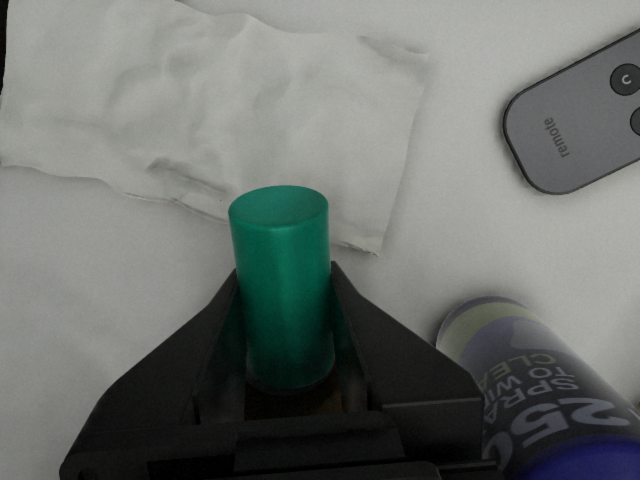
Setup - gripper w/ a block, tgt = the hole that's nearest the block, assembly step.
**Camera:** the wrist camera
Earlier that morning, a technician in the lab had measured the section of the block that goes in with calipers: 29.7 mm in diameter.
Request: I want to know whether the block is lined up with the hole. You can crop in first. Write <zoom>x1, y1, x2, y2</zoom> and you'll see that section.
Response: <zoom>140, 130, 490, 480</zoom>
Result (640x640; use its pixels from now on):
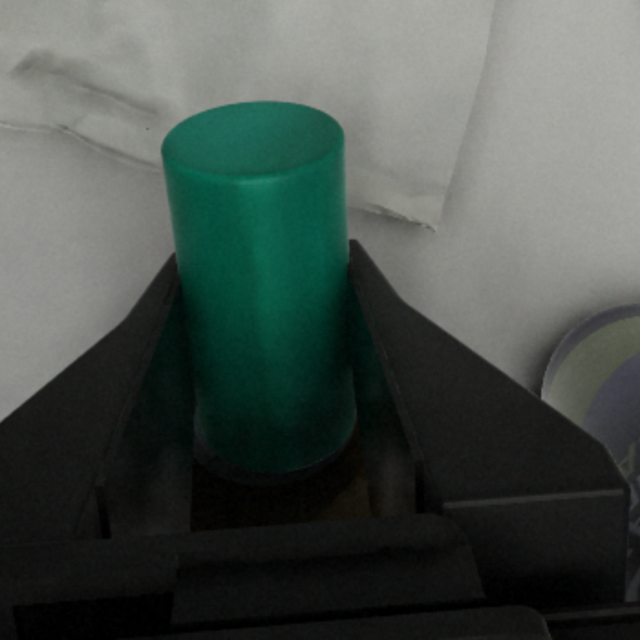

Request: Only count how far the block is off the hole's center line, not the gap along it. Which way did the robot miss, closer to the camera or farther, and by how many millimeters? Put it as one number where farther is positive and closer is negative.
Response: -8 mm

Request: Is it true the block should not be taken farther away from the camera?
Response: No

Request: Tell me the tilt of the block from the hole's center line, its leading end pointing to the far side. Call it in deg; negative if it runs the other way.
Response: -7

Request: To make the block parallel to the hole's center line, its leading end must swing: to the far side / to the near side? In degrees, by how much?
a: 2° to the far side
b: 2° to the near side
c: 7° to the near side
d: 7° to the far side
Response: d

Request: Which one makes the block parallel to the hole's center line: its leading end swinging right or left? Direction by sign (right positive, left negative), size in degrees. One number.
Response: -1

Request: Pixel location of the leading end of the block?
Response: (278,417)

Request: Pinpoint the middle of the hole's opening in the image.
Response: (269,413)

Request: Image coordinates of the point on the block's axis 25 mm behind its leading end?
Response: (268,311)

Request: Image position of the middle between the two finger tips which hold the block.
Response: (272,276)

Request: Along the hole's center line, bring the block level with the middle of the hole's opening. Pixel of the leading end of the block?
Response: (280,443)

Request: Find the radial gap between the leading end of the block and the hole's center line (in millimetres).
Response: 8
